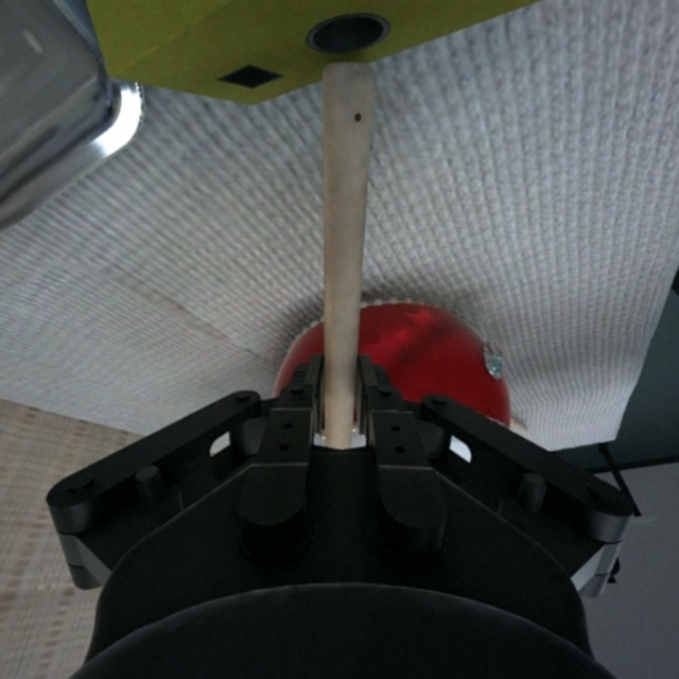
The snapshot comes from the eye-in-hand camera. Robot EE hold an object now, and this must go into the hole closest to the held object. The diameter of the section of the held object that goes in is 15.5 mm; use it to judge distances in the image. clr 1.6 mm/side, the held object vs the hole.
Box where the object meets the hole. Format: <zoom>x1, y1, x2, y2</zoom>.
<zoom>200, 0, 460, 260</zoom>
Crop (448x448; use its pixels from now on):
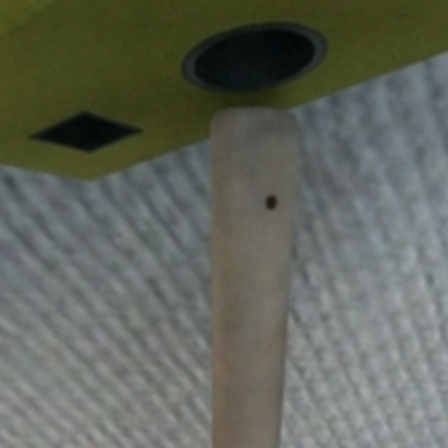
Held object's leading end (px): [255, 111]
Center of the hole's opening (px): [254, 61]
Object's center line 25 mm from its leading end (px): [250, 277]
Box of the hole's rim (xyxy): [193, 29, 315, 88]
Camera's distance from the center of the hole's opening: 11.7 cm
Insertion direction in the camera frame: [-0.10, -0.91, -0.40]
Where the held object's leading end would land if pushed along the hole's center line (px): [253, 86]
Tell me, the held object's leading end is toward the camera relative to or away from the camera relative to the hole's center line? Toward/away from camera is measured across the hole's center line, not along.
Away
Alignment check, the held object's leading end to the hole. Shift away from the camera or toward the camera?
Toward
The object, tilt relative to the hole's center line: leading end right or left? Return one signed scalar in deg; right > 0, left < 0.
7.4
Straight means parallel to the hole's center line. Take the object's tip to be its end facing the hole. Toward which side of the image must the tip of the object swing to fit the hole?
Left
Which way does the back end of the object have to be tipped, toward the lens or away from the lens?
Toward the lens
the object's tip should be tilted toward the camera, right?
no
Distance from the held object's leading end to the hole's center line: 9.1 mm
